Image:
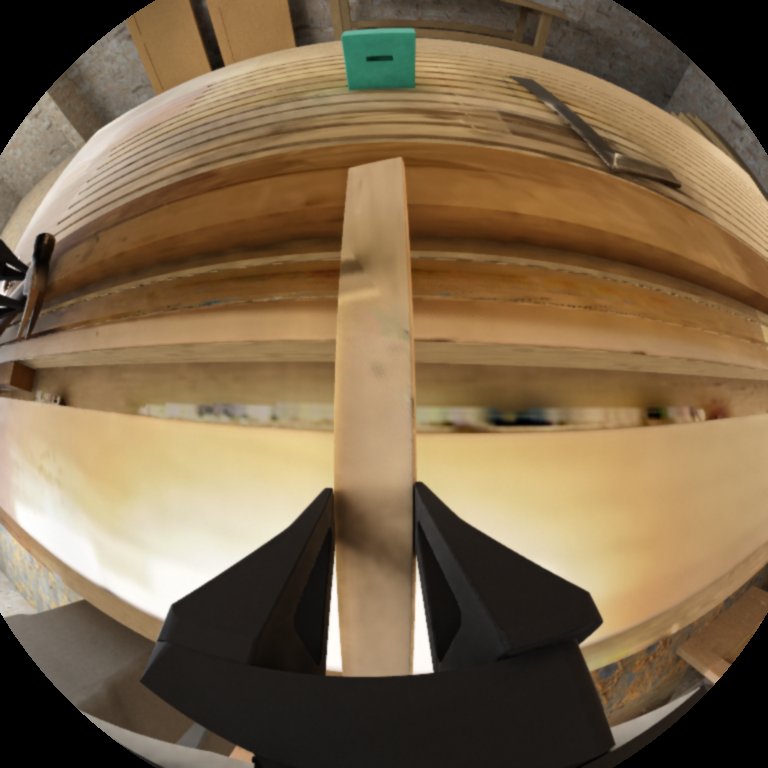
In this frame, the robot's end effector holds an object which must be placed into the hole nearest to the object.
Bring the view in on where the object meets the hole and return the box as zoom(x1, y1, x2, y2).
zoom(210, 0, 620, 410)
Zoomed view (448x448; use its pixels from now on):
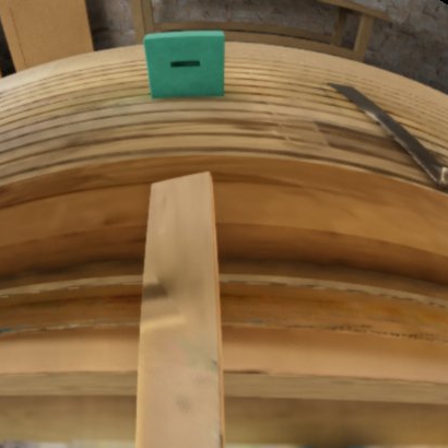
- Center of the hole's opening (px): x=185, y=63
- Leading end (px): x=181, y=180
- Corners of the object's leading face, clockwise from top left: x=151, y=183, x=209, y=170, x=212, y=178, x=155, y=191
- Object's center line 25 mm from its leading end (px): x=181, y=212
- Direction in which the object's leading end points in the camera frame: [-0.01, -0.98, 0.19]
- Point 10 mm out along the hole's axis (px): x=185, y=66
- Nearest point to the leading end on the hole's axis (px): x=177, y=194
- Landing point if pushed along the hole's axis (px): x=187, y=56
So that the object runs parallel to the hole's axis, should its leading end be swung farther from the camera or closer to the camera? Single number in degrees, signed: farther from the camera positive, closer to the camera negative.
3
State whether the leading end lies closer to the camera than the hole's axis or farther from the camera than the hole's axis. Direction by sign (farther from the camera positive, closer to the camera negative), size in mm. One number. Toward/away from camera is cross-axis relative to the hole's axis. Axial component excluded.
-9.6
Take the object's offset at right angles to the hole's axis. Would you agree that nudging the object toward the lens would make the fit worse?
Yes
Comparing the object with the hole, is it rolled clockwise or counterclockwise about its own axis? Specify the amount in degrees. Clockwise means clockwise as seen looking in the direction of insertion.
14° counterclockwise
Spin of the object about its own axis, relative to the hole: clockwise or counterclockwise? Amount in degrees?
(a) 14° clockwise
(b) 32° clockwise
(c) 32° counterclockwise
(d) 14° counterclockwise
d
